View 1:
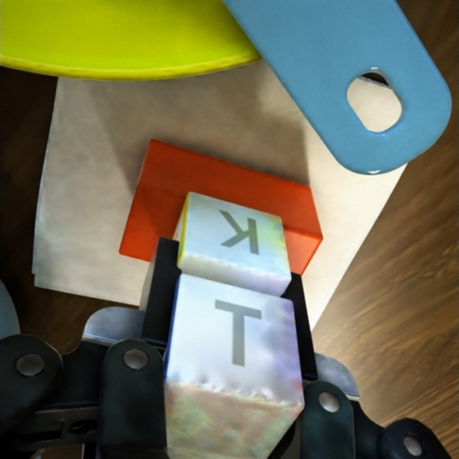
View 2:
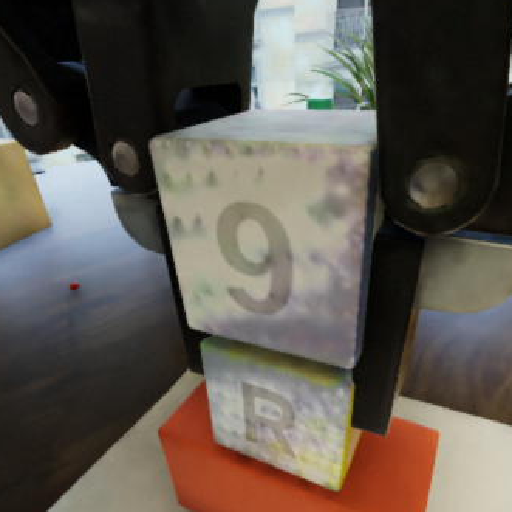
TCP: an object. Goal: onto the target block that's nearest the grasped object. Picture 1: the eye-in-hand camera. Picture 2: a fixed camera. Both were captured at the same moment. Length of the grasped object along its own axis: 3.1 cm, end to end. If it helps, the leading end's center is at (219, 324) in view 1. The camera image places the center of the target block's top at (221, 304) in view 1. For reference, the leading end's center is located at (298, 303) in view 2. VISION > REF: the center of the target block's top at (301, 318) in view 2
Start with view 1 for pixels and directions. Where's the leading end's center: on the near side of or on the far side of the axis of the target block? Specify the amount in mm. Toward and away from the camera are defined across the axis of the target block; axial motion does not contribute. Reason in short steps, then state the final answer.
View 1: leading end at (219, 324), target block at (221, 304)
View 2: leading end at (298, 303), target block at (301, 318)
Let g be the gap along the axis, d the offset away from view 1's camera, and s the offset to the right in view 1
s ≈ -0.3 mm
In view 1 it looks 5.0 mm out along the axis: 0.71 g + 0.7 d = 5.0
In view 2 it looks 2.7 mm out along the axis: 0.82 g - 0.56 d - 0.05 s = 2.7
Solving: g = 4.8 mm, d = 2.3 mm
=> far side, 2.3 mm
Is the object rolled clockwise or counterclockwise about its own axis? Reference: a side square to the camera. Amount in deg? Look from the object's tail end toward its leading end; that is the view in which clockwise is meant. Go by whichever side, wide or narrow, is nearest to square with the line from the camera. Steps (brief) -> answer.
Across its leading end, its midline runs from (165, 311) to (272, 336)
Square to the camera, that would run from (163, 322) to (276, 326)
So it's rolled about 16° clockwise
=> clockwise, 16°
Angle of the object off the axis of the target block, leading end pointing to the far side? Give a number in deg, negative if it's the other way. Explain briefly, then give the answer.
If it were straight, the object would be seen about 47° from end-on
It's seen about 47° from end-on
Its tail end leans 47 - 47 = 0°
=> 0
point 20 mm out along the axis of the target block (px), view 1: (220, 365)
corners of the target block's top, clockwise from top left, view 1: (182, 250), (293, 279), (253, 350), (154, 328)
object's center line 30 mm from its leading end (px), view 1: (216, 428)
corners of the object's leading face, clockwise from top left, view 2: (186, 330), (264, 258), (395, 281), (353, 375)
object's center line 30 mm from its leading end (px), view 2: (296, 127)
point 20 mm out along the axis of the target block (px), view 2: (302, 221)
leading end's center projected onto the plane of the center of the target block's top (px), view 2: (298, 325)
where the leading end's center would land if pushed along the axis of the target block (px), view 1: (220, 310)
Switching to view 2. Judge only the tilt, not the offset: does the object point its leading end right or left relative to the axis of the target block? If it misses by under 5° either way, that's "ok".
ok
